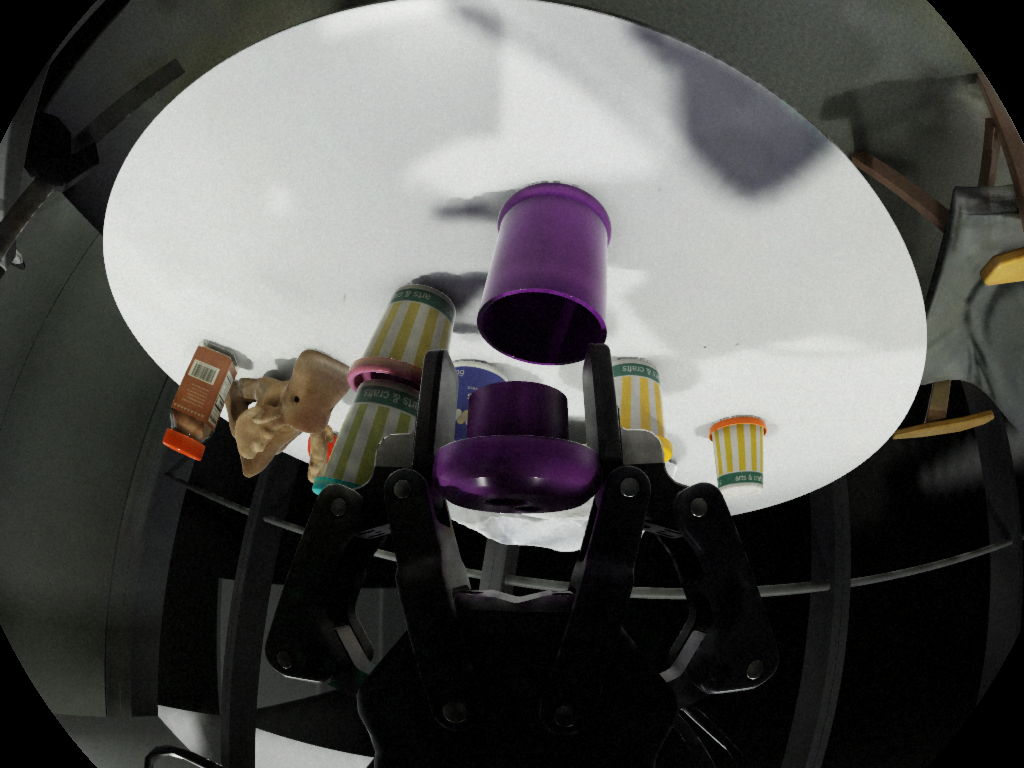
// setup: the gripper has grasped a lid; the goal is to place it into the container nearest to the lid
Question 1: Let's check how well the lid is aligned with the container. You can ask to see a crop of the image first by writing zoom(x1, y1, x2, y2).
zoom(320, 200, 690, 570)
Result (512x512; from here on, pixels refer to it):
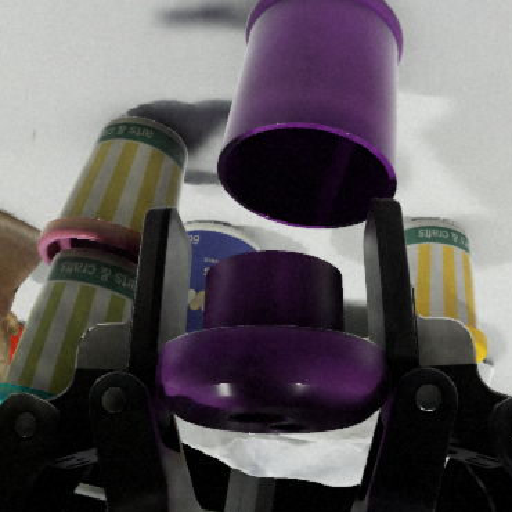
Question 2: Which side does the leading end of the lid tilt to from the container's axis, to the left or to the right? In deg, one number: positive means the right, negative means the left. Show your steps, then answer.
Leading end at (274, 281)
30 mm back along its center line: (271, 422)
If it were straight, that would be at (252, 420)
The difference has a component of 19.4 px to the right
At about 5.16 px/mm, that's 19.4 / 5.16 = 3.8 mm
Its rear end leans asin(3.8 / 30) = 7° that way, so its leading end points to the left
Final answer: -7
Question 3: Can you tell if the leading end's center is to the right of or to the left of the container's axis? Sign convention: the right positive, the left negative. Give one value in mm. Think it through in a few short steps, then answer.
Leading end at (274, 281), container at (306, 183)
Gap along the axis ≈ 26.1 mm
Pushed straight in, it lands at (289, 181)
Its miss has a component of 16.2 px to the left
Scale that way ≈ 4.25 px/mm
Offset = 16.2 / 4.25 = 3.8 mm
Final answer: -3.8
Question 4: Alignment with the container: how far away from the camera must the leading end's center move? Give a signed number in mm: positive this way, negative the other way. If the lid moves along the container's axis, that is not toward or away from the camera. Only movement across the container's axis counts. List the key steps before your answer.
Leading end at (274, 281), container at (306, 183)
Gap along the axis ≈ 26.1 mm
Pushed straight in, it lands at (289, 181)
Its miss has a component of 0.6 px further from the camera
Scale that way ≈ 2.41 px/mm
Offset = 0.6 / 2.41 = 0.2 mm
Final answer: -0.2
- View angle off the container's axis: 55°
